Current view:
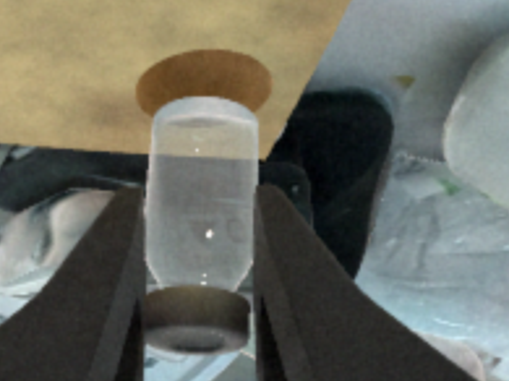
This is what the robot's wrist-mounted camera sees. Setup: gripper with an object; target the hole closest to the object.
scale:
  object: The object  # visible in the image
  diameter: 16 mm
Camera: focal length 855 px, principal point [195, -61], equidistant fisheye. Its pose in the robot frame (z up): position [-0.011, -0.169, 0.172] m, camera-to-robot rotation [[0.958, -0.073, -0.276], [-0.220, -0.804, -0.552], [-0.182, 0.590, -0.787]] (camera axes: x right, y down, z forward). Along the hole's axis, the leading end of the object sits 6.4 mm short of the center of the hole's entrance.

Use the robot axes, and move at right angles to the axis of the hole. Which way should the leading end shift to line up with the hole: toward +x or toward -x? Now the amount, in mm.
0 mm
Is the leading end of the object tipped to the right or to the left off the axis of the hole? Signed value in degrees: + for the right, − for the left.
6.8
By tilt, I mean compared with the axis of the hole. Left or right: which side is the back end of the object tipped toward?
Left
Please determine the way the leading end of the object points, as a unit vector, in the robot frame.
[-0.10, 0.17, -0.98]
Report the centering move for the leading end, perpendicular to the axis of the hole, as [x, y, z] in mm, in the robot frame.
[0.3, 0.0, -0.1]
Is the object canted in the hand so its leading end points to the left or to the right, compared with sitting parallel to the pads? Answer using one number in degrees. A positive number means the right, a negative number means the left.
3.0
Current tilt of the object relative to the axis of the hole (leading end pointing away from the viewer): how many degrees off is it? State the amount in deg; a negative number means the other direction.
0.7
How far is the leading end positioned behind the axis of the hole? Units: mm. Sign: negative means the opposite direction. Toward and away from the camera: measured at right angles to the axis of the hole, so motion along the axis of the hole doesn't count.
0
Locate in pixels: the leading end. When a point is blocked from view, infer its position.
[205, 126]
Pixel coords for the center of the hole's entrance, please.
[204, 91]
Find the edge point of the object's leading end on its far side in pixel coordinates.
[208, 153]
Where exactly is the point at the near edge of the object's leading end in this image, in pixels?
[202, 96]
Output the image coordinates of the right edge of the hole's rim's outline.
[273, 84]
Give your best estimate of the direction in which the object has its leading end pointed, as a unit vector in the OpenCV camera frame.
[0.05, -0.71, 0.71]
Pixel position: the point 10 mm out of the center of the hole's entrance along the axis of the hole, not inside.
[209, 145]
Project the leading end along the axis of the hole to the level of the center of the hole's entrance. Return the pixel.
[202, 91]
